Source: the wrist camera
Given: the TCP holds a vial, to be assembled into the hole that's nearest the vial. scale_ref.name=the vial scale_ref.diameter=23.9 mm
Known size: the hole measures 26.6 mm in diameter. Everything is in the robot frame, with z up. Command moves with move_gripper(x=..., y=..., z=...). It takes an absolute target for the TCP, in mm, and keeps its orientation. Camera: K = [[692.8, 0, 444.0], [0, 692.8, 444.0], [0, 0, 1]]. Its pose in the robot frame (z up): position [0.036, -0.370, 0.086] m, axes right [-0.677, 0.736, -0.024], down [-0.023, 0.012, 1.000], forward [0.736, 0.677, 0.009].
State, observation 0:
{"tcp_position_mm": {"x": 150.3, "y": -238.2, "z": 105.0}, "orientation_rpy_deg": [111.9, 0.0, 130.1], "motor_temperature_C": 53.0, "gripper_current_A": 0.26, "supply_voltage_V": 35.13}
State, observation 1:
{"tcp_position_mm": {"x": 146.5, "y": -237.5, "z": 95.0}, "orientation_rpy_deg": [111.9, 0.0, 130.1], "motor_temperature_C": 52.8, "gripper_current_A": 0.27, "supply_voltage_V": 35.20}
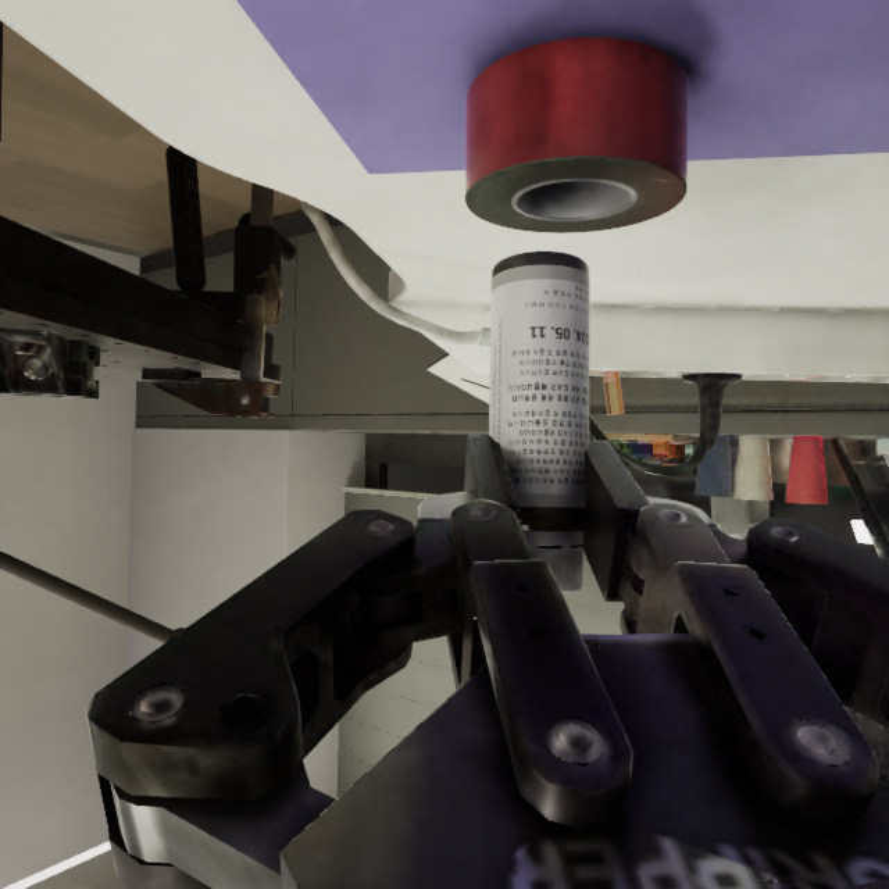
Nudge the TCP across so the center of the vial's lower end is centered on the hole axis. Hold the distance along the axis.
move_gripper(x=138.9, y=-235.0, z=95.0)

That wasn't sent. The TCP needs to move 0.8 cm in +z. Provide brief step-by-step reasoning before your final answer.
Now at {"x": 146.5, "y": -237.5, "z": 95.0}
Move by {"x": 0.0, "y": 0.0, "z": 8.0}
x: 146.5 + 0.0 = 146.5
y: -237.5 + 0.0 = -237.5
z: 95.0 + 8.0 = 103.0
Answer: move_gripper(x=146.5, y=-237.5, z=103.0)

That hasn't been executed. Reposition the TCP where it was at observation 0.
move_gripper(x=150.3, y=-238.2, z=105.0)
